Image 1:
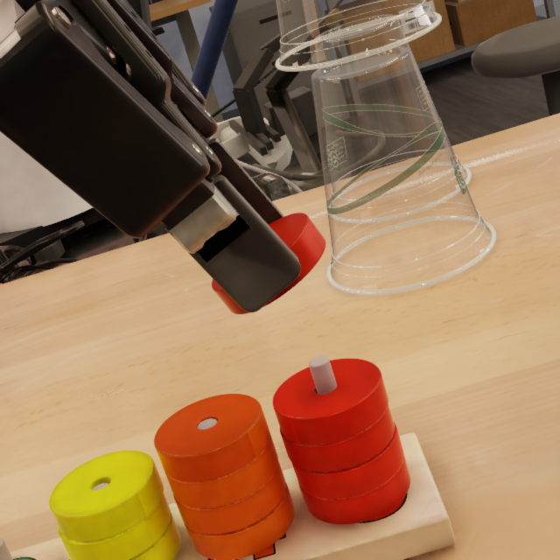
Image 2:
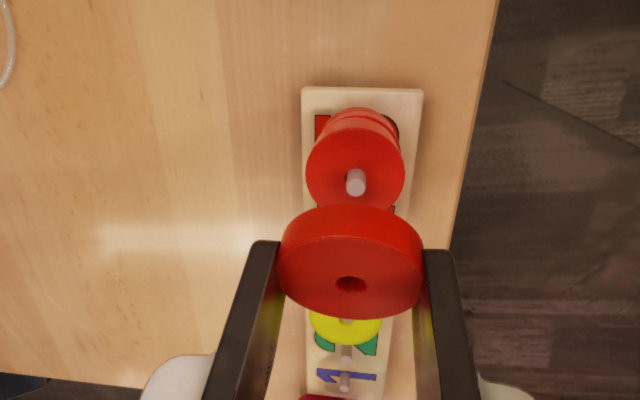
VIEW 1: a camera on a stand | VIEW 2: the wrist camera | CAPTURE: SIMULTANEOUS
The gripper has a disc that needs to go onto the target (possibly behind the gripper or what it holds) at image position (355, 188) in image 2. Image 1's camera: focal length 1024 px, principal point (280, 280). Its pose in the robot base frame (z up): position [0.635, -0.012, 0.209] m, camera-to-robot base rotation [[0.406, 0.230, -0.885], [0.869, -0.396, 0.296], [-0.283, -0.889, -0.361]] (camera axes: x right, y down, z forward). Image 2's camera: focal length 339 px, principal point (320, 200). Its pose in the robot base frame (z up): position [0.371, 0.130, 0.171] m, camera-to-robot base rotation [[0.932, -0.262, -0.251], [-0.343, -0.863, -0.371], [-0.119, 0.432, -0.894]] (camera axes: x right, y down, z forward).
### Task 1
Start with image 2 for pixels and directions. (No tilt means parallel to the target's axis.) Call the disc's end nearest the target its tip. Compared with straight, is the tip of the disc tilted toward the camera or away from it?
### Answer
The tip is tilted 19° toward the camera.

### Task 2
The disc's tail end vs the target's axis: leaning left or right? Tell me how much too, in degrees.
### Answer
1 degree left

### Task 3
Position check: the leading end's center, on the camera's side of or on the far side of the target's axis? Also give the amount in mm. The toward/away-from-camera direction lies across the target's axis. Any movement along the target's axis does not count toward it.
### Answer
4.0 mm to the far side

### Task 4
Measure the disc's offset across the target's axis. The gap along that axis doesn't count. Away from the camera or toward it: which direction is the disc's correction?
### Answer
Toward the camera.

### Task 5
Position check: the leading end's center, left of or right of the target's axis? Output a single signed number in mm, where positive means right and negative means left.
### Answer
-0.2
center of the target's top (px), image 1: (318, 360)
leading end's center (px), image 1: (278, 275)
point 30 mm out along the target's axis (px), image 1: (292, 277)
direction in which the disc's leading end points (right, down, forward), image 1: [0.58, 0.75, 0.31]
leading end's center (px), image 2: (351, 251)
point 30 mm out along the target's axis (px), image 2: (352, 234)
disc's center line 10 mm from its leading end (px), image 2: (348, 284)
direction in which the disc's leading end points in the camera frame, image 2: [0.13, -0.70, 0.70]
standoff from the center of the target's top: 32.1 mm
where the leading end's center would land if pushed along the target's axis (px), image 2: (354, 198)
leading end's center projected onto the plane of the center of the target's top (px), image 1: (306, 363)
